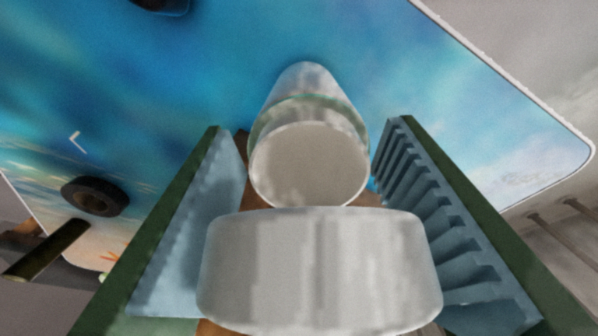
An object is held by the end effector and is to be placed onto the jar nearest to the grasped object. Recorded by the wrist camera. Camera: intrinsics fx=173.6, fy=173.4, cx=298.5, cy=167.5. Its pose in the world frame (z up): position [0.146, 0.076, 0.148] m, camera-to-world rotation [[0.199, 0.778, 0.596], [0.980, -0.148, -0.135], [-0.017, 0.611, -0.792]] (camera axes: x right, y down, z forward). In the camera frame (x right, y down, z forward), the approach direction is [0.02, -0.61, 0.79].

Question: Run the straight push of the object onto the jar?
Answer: Not yet. Swing the object's tail end 29.2° nearer to the camera, pivoting on its leading end. Then push it straight on.

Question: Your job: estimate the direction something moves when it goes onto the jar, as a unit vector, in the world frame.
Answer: [0.00, 0.00, -1.00]

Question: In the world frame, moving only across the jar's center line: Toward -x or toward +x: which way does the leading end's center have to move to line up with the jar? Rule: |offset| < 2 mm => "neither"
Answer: neither

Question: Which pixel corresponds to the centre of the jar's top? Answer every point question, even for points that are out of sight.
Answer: [308, 177]

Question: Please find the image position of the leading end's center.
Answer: [311, 222]

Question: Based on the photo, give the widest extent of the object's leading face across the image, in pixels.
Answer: 208

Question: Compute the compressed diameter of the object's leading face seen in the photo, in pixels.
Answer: 25

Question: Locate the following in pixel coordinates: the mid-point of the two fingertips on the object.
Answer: [308, 150]

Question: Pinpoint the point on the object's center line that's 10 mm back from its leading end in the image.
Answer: [312, 263]

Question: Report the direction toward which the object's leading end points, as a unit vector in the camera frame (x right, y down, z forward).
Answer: [-0.01, -0.92, 0.39]

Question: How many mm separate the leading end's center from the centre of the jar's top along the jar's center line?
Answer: 18.5 mm

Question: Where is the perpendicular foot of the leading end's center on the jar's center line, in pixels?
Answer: [310, 221]

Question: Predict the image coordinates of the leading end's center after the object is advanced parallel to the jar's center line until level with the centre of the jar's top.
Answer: [309, 178]

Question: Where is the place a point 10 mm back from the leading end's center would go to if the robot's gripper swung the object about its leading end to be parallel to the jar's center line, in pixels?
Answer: [313, 259]

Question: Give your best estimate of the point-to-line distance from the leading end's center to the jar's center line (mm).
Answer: 0.3
